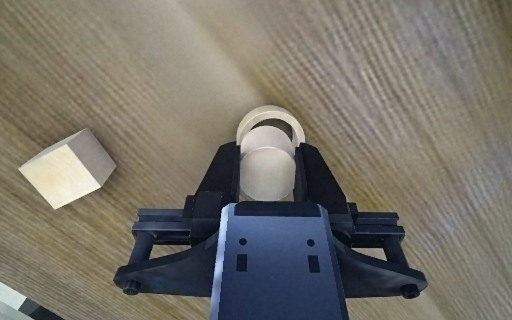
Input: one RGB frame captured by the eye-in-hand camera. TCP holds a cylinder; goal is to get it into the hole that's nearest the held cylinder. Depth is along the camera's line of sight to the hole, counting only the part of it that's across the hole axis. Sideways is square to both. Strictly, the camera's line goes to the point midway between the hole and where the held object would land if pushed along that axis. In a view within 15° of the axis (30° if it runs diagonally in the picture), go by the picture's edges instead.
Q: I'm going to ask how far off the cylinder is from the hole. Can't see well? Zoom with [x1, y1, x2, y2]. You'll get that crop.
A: [190, 60, 330, 200]
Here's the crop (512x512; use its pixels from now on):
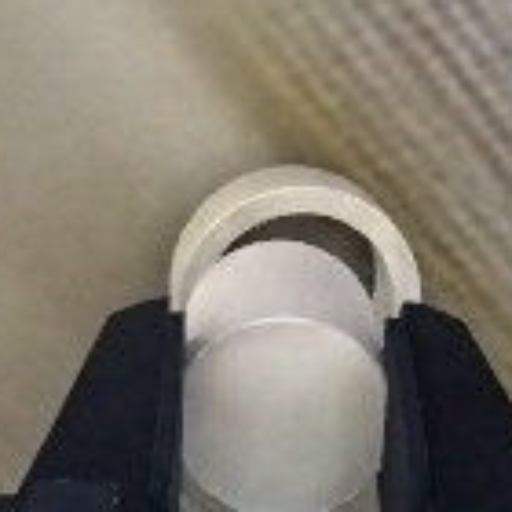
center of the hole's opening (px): (299, 308)
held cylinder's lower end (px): (278, 331)
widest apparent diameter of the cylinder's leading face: 191 px
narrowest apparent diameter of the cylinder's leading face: 176 px
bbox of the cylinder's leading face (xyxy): [183, 240, 374, 416]
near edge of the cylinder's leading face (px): (243, 246)
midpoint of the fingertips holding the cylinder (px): (282, 358)
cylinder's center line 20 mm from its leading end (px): (281, 387)
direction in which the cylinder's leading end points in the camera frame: [0.01, -0.41, 0.91]
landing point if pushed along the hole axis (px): (264, 295)

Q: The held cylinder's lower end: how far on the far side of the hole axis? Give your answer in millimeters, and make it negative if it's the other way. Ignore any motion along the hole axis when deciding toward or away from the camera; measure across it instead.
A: -4.6

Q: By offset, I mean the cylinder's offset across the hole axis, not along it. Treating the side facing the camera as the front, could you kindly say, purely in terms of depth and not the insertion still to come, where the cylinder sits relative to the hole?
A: In front of it

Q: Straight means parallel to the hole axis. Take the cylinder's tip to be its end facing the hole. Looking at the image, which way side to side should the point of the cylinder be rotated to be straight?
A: Left

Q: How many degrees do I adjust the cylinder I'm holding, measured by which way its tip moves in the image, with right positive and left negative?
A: -7°

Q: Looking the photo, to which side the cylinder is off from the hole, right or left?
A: Left

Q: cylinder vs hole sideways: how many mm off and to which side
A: 4.4 mm, left
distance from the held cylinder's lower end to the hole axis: 6.4 mm
